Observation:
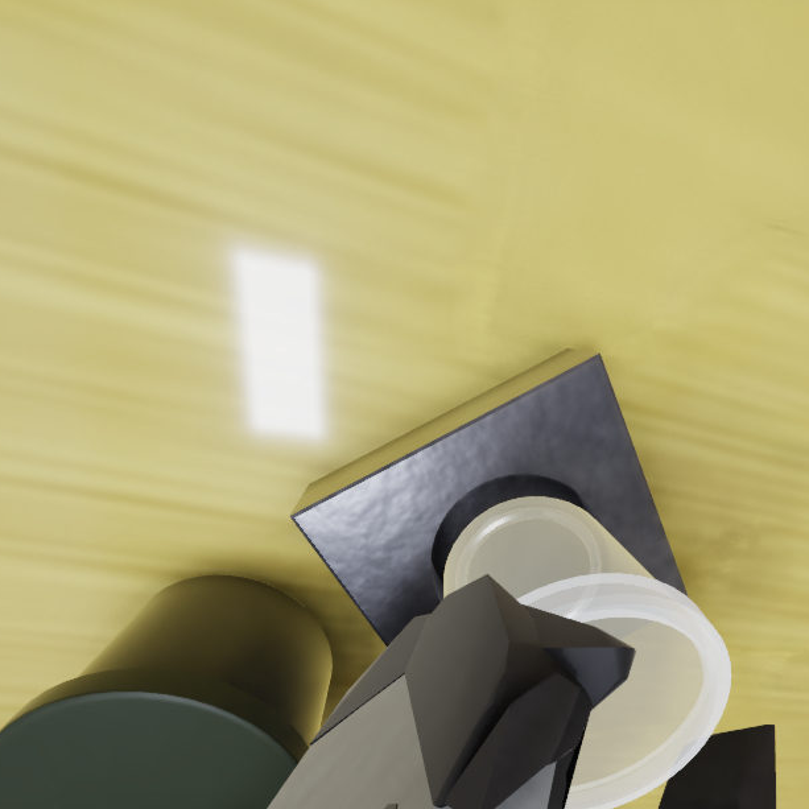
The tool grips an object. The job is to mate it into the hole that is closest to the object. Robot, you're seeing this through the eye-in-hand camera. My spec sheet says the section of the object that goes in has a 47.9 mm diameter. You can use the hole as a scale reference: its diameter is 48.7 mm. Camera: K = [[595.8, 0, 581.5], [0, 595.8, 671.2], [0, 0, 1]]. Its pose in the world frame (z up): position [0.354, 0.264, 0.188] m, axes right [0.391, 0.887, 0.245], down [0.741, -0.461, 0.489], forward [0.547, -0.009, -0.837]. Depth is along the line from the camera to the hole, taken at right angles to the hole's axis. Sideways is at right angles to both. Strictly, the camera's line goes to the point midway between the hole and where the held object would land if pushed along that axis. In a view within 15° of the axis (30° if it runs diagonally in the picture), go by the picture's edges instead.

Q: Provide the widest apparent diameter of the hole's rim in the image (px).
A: 180 px
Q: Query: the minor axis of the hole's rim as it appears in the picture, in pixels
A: 170 px
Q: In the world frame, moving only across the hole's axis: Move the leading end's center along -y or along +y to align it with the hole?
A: -y
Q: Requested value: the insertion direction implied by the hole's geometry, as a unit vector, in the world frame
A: [0.00, 0.00, -1.00]
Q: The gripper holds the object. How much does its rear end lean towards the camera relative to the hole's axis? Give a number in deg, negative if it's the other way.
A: -10
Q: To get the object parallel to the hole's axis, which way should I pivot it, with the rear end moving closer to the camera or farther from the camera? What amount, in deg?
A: Closer, 10 degrees
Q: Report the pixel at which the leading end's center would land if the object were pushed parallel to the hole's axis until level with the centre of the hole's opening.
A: (524, 564)
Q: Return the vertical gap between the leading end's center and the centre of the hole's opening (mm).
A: 7 mm
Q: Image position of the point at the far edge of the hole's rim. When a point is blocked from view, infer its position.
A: (557, 637)
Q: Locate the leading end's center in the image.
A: (529, 573)
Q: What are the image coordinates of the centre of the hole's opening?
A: (523, 566)
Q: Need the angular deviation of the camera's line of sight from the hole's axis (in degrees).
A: 22 degrees
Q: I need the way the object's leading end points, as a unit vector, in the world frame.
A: [-0.17, 0.03, -0.98]
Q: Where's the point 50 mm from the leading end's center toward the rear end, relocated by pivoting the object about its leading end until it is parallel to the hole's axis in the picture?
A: (573, 665)
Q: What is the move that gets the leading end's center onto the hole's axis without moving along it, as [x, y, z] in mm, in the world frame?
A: [0.4, -0.6, 0.0]
